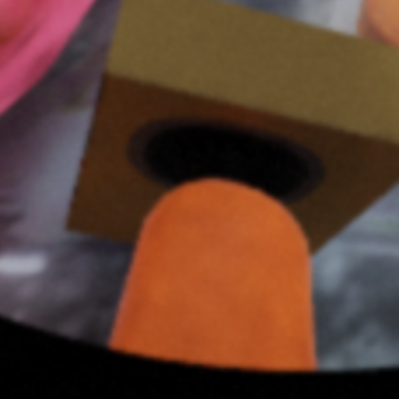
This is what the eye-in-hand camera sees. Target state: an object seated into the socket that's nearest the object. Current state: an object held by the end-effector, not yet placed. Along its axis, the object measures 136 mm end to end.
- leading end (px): [226, 189]
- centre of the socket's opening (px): [224, 166]
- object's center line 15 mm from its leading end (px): [217, 285]
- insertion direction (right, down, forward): [0.10, -0.79, 0.61]
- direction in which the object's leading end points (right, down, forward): [0.09, -0.78, 0.62]
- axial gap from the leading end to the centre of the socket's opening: 8 mm
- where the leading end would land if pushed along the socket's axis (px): [230, 146]
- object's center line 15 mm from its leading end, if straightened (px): [216, 285]
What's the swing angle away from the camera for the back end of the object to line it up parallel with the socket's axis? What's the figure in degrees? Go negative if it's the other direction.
1
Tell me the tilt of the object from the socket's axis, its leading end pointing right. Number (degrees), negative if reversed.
-1
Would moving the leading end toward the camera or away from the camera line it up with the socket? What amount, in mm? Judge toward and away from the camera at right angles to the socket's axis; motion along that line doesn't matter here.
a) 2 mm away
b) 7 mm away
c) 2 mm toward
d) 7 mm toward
b
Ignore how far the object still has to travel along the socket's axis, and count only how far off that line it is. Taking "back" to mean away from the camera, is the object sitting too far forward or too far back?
too far forward
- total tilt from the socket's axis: 1 deg
